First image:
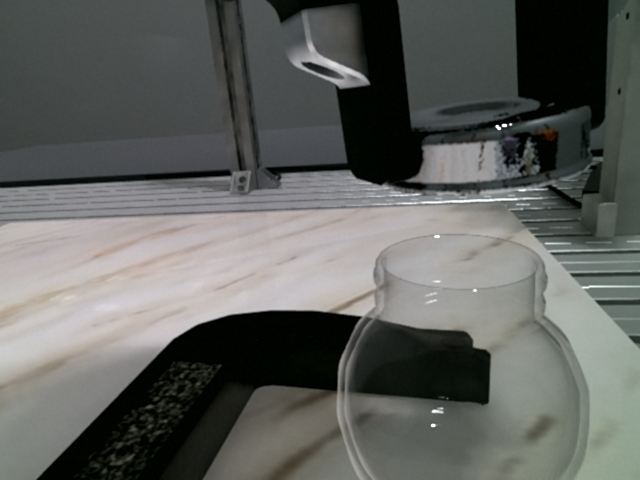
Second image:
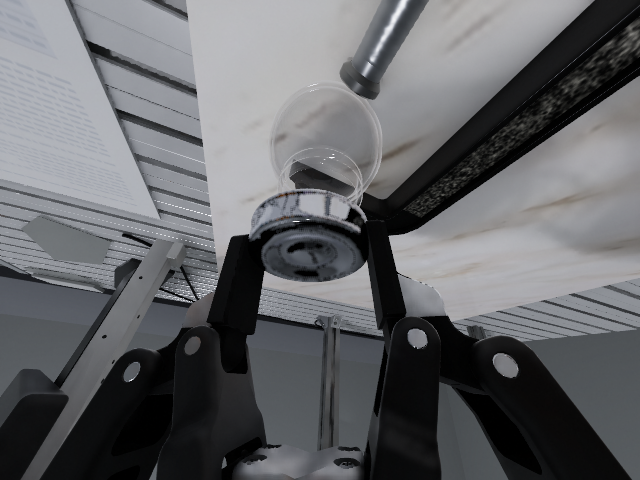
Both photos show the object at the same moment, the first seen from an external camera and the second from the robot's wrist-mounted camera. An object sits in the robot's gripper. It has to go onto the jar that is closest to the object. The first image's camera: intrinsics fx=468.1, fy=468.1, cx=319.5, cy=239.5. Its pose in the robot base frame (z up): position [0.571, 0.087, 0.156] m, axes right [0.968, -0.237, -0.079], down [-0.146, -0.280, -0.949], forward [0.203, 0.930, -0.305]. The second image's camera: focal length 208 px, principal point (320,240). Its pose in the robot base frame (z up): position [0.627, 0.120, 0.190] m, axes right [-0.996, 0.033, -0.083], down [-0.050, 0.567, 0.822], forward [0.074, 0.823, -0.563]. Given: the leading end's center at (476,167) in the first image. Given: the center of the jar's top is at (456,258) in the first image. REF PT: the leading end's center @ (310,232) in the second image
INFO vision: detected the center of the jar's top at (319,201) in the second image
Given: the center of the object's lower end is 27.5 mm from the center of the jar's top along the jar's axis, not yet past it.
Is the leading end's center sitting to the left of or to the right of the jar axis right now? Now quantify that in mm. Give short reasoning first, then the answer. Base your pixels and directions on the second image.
Leading end at (310,232), jar at (319,201)
Gap along the axis ≈ 27.5 mm
Pushed straight on, it lands at (315,191)
Its miss has a component of 4.4 px to the left
Scale that way ≈ 1.81 px/mm
Offset = 4.4 / 1.81 = 2.4 mm
Final answer: Left, 2.4 mm
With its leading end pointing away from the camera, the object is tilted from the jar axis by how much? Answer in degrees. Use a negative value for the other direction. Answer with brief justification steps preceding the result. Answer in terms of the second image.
If it were straight, the object would be seen about 54° from end-on
It's seen about 53° from end-on
Its tail end leans 54 - 53 = 1° nearer to the camera, so its leading end points further from the camera
Final answer: 1
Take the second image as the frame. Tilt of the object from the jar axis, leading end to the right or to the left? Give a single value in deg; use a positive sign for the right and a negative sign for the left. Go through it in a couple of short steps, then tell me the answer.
Leading end at (310,232)
10 mm back along its center line: (309,250)
If it were straight, that would be at (307,250)
The difference has a component of 1.7 px to the right
At about 2.3 px/mm, that's 1.7 / 2.3 = 0.7 mm
Its tail end leans asin(0.7 / 10) = 4° that way, so its leading end points to the left
Final answer: -4
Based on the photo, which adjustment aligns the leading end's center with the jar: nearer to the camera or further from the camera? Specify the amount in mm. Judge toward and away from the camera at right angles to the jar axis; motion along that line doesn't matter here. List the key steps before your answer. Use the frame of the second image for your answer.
The second image: leading end at (310,232), jar at (319,201)
The first image: leading end at (476,167), jar at (456,258)
Let g be the gap along the axis, d the offset away from the second image's camera, and s the offset to the right in the second image
s ≈ -2.4 mm
In the second image it looks 14.6 mm out along the axis: 0.71 g + 0.7 d + 0.01 s = 14.6
In the first image it looks 23.8 mm out along the axis: 0.94 g + 0.33 d - 0.13 s = 23.8
Solving: g = 27.4 mm, d = -6.9 mm
Final answer: Further, 6.9 mm
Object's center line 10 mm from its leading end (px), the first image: (475,129)
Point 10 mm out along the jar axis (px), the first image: (456,225)
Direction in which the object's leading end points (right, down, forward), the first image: [0.15, 0.93, 0.33]
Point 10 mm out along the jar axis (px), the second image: (317,214)
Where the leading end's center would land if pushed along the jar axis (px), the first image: (474,265)
